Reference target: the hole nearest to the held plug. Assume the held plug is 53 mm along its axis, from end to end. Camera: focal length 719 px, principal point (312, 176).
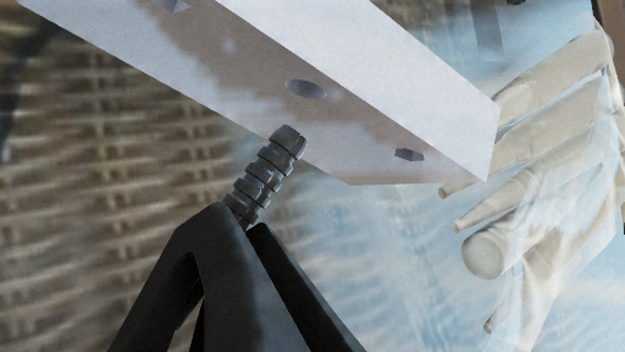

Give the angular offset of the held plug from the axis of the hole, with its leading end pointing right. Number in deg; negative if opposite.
20
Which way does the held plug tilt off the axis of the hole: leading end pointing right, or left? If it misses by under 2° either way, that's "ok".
right
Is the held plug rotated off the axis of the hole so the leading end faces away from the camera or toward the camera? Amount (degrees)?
toward, 8°
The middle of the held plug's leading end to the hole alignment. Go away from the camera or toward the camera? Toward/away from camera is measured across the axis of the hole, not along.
toward
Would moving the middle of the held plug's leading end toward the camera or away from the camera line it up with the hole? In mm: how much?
toward, 2.9 mm
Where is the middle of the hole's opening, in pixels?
(305, 89)
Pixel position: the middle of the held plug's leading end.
(296, 132)
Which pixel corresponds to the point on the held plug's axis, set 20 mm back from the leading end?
(246, 200)
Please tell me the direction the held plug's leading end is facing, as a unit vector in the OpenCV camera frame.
[0.58, -0.80, 0.14]
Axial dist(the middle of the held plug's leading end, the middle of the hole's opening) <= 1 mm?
no
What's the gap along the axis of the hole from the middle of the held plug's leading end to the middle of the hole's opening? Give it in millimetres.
9.9 mm
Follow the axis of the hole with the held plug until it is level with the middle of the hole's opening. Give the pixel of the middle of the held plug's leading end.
(306, 94)
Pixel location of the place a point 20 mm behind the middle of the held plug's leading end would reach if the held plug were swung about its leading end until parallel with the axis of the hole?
(273, 211)
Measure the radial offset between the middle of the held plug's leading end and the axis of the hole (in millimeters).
3.0 mm
